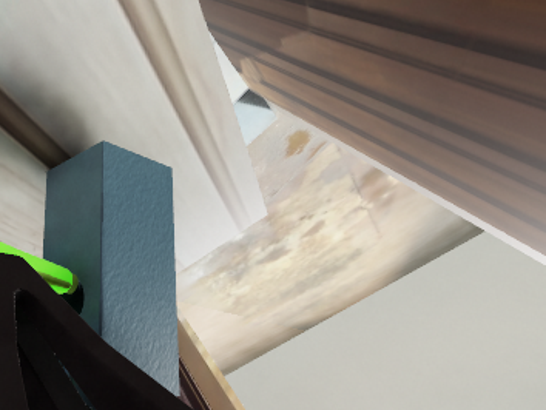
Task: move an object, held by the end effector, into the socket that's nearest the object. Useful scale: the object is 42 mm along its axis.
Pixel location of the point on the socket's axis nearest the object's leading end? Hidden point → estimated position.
(69, 297)
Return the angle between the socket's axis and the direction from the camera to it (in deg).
53.4 deg
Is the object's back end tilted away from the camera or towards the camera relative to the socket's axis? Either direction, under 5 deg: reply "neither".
towards
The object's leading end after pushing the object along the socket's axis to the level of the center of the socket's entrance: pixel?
(73, 284)
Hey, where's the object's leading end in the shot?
(71, 283)
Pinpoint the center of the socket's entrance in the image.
(71, 297)
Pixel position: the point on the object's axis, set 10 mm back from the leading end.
(50, 277)
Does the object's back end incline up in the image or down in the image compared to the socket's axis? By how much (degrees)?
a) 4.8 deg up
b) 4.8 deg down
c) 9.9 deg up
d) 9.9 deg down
c
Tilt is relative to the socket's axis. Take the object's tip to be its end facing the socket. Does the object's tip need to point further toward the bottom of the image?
No
